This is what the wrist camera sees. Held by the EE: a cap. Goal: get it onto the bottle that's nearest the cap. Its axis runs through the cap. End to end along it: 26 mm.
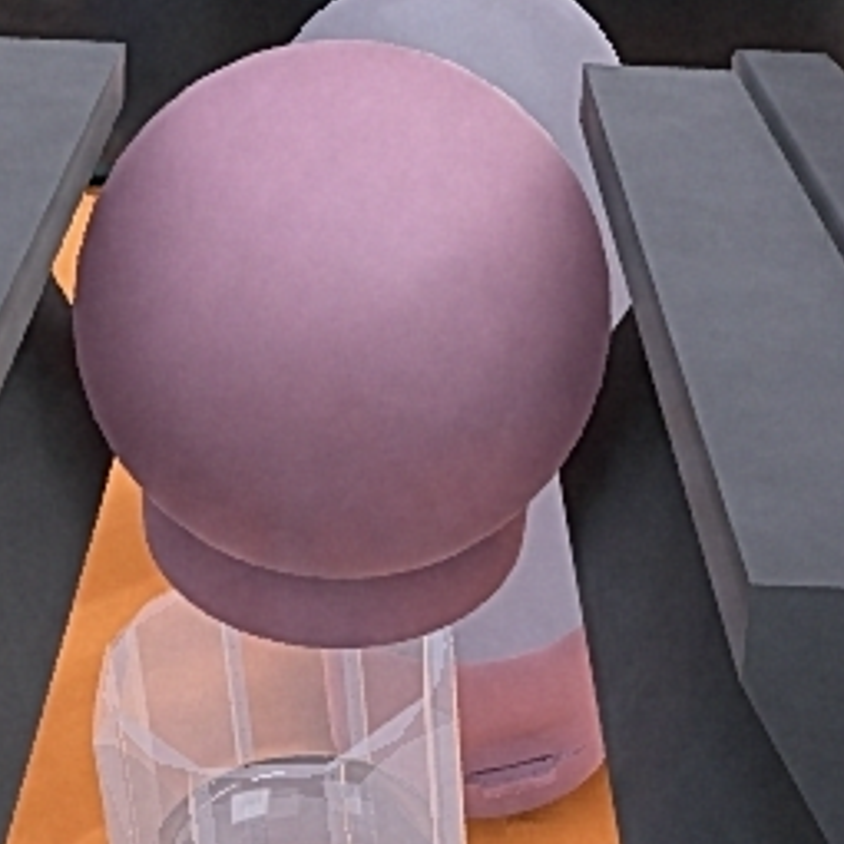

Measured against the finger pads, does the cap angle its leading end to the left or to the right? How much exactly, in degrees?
0 degrees

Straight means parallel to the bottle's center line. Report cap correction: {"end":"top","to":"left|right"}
{"end":"top","to":"left"}

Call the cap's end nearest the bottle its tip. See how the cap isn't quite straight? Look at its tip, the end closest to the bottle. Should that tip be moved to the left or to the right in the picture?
Right

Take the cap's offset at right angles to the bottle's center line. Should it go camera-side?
Yes.

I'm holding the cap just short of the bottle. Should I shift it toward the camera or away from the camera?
I should shift it toward the camera.

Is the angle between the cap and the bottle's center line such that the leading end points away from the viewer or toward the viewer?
Away

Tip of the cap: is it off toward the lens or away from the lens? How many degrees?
Away from the lens, 5°

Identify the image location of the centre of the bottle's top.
(273, 660)

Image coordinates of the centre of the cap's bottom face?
(334, 516)

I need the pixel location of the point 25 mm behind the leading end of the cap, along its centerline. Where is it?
(352, 89)

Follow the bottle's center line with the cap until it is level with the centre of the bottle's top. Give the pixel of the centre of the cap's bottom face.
(341, 593)
